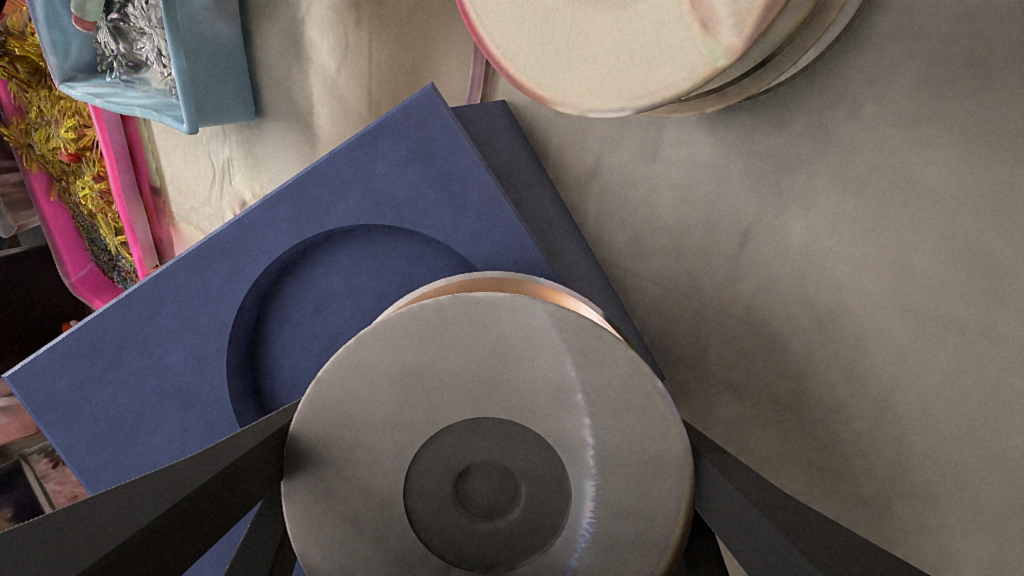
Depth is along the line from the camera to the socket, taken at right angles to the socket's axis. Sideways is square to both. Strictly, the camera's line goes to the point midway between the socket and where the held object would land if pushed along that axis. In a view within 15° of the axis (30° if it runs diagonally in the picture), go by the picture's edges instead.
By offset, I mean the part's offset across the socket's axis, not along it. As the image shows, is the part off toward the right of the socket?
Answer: Yes

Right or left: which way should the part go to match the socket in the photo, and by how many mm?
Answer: Left, 31 mm

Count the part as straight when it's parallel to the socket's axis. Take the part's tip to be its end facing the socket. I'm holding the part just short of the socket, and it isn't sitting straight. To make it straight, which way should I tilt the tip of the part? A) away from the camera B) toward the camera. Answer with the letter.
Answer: A
